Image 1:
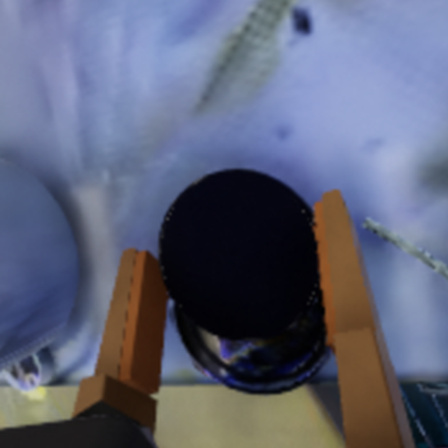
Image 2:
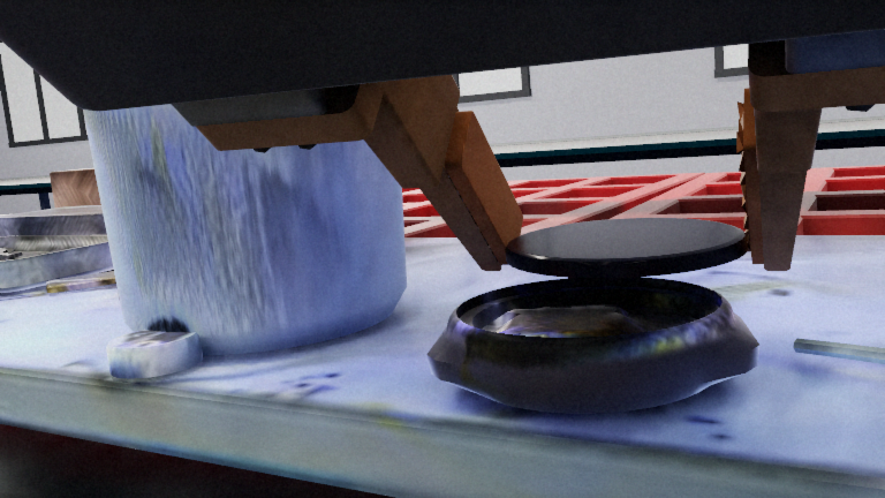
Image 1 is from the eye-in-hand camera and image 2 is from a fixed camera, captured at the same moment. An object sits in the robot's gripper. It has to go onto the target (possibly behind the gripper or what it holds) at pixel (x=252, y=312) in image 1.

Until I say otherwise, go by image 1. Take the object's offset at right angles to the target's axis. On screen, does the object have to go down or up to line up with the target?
Down
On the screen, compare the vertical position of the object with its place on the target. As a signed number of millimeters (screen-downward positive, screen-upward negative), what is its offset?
-17 mm
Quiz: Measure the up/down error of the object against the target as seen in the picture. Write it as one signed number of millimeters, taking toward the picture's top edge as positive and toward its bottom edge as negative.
+17 mm
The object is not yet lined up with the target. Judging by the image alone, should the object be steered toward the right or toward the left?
Toward the right
